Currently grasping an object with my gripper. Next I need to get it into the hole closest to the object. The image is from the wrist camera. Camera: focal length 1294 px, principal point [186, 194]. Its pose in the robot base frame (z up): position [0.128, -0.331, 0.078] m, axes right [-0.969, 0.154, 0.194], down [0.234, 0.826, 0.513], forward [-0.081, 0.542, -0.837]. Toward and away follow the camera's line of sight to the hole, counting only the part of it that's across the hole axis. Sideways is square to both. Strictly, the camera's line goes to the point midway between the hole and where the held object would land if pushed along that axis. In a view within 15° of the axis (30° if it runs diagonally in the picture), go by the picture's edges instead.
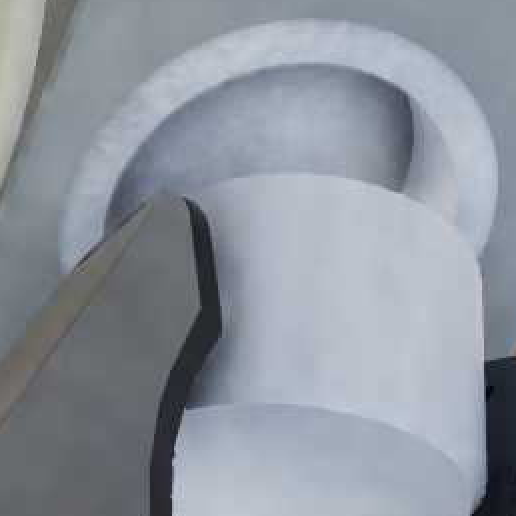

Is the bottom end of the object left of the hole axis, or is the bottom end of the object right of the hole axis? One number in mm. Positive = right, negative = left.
-0.5

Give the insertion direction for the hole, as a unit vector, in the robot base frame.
[0.00, 0.00, -1.00]
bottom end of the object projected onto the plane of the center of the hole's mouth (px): [281, 234]

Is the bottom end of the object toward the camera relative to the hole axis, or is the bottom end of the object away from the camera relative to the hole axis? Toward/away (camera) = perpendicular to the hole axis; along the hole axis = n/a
away

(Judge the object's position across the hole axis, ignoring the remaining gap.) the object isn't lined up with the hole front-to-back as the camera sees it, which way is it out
back, away from the camera

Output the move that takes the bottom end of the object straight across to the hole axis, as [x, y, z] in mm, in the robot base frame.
[-0.3, -0.8, 0.0]

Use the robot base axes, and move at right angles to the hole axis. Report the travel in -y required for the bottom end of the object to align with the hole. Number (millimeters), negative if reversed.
0.8
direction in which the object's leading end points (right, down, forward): [0.12, -0.79, 0.61]

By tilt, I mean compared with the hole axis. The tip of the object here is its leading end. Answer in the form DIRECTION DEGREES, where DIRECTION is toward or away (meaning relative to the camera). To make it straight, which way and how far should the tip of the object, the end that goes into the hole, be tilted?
away 13

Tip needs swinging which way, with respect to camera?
Away from the camera.
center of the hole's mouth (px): [283, 227]
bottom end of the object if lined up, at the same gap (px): [306, 275]
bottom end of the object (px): [304, 281]
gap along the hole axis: 9.3 mm

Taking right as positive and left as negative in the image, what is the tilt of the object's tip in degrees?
24°

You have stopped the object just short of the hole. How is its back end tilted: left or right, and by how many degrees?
Left, 24°
